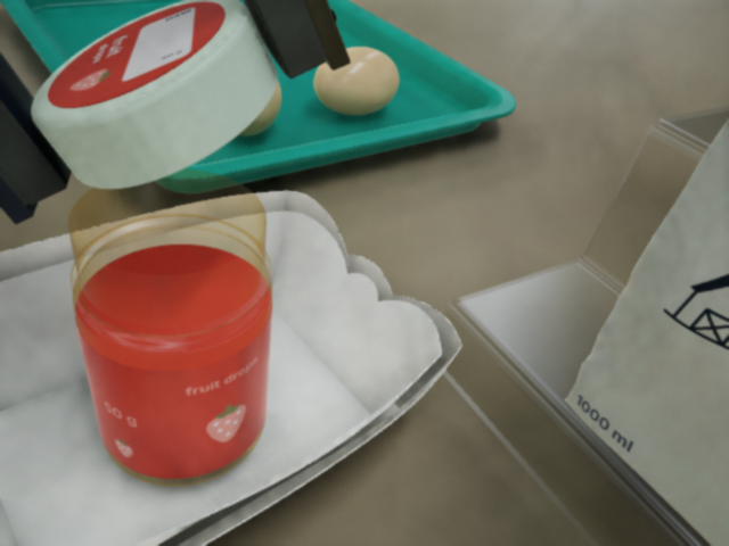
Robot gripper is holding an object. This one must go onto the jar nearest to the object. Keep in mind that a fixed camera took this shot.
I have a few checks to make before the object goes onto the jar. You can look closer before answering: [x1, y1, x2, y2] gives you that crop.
[10, 0, 340, 330]
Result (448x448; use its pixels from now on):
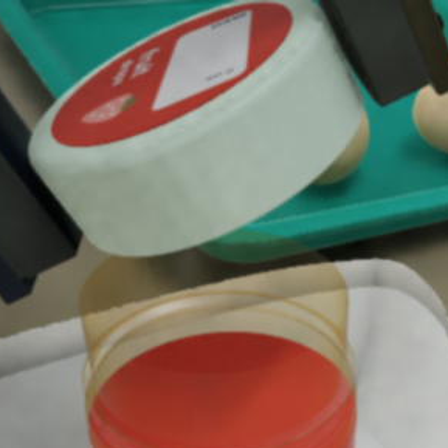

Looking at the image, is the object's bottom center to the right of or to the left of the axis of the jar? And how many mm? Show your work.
Bottom at [225, 159], jar at [218, 292]
Gap along the axis ≈ 20.0 mm
Pushed straight on, it lands at [232, 253]
Its miss has a component of 16.2 px to the right
Scale that way ≈ 5.48 px/mm
Offset = 16.2 / 5.48 = 3.0 mm
=> 3.0 mm right

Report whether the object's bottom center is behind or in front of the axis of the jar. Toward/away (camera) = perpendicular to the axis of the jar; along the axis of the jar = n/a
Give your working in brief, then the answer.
Bottom at [225, 159], jar at [218, 292]
Gap along the axis ≈ 20.0 mm
Pushed straight on, it lands at [232, 253]
Its miss has a component of 38.4 px away from the viewer
Scale that way ≈ 2.86 px/mm
Offset = 38.4 / 2.86 = 13.4 mm
=> behind

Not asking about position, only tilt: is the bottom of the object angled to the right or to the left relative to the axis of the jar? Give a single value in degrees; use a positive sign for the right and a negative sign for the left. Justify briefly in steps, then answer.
Bottom at [225, 159]
10 mm back along its center line: [195, 110]
If it were straight, that would be at [221, 106]
The difference has a component of 26.5 px to the left
At about 6.01 px/mm, that's 26.5 / 6.01 = 4.4 mm
Its rear end leans asin(4.4 / 10) = 26° that way, so its bottom points to the right
=> 26

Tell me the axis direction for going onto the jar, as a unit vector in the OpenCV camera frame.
[-0.12, 0.77, 0.62]

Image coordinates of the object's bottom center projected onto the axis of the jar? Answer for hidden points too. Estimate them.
[210, 194]
